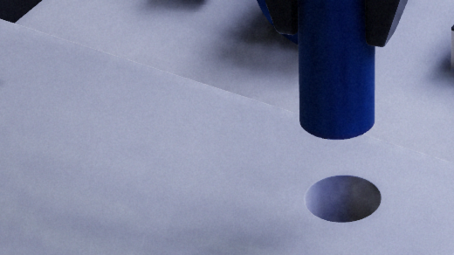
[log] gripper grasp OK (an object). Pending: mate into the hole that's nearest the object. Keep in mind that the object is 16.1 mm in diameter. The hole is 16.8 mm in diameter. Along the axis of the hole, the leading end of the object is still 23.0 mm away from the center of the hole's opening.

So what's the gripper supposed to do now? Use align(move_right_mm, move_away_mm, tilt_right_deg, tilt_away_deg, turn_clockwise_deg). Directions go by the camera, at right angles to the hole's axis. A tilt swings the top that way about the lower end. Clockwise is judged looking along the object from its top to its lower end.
align(0.8, 3.0, -1, -6, 0)
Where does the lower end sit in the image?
(337, 122)
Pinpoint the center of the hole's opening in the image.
(342, 198)
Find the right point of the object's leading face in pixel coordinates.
(374, 121)
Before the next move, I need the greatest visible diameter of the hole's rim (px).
75 px
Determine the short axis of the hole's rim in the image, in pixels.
46 px
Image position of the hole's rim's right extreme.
(381, 197)
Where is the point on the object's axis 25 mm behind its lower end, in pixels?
(336, 17)
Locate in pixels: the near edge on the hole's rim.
(343, 221)
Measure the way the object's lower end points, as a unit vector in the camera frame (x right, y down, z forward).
[0.01, 0.85, 0.52]
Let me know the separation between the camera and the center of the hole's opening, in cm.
47.8 cm
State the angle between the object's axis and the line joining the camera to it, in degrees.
60 deg
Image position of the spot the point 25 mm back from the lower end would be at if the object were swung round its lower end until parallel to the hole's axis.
(334, 24)
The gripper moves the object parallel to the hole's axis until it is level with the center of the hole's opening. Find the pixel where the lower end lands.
(339, 206)
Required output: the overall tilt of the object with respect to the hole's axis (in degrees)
6 deg
